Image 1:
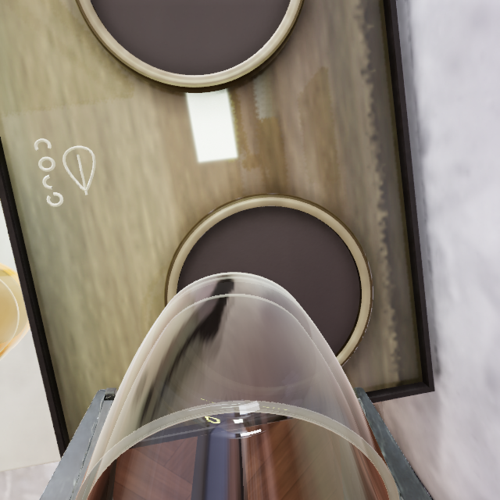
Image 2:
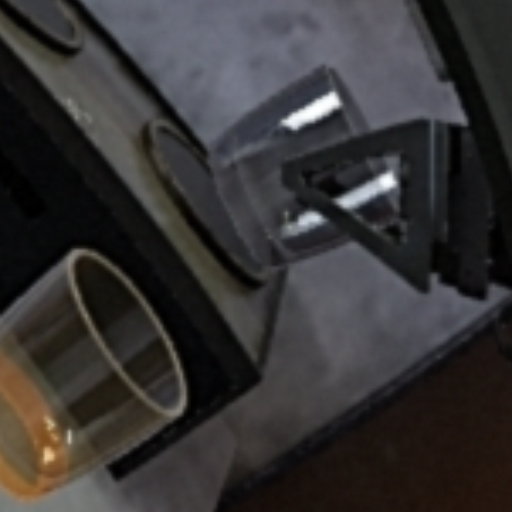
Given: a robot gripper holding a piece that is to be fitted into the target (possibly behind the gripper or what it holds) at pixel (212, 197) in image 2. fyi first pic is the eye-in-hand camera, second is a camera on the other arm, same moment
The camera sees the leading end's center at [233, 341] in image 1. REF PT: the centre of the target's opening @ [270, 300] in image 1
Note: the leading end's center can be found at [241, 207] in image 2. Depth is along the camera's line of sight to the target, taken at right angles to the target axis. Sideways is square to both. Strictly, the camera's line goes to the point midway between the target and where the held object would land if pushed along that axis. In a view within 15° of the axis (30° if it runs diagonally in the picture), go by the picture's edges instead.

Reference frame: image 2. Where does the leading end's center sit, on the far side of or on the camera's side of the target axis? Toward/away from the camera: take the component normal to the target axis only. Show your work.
Image 2: leading end at [241, 207], target at [212, 197]
Image 1: leading end at [233, 341], target at [270, 300]
Let g be the gap along the axis, d the offset away from image 2's camera, and s the offset downward in image 2
s ≈ 12.2 mm
In image 2 it looks 9.7 mm out along the axis: 0.97 g + 0.25 d = 9.7
In image 1 it looks -20.6 mm across the axis (right is positive): 0.94 d - 0.34 s = -20.6
Solving: g = 14.5 mm, d = -17.5 mm
Answer: Camera's side
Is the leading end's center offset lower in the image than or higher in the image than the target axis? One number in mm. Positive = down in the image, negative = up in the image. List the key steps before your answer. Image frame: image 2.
Leading end at [241, 207], target at [212, 197]
Gap along the axis ≈ 14.5 mm
Pushed straight in, it lands at [221, 224]
Its miss has a component of 26.7 px down in the image
Scale that way ≈ 2.19 px/mm
Offset = 26.7 / 2.19 = 12.2 mm
Answer: 12.2
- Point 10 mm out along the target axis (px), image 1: [273, 306]
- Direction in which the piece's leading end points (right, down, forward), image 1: [-0.06, -0.32, 0.95]
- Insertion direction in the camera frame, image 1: [-0.06, -0.15, 0.99]
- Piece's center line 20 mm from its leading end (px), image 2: [273, 190]
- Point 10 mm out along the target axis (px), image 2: [225, 185]
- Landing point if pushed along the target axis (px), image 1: [232, 329]
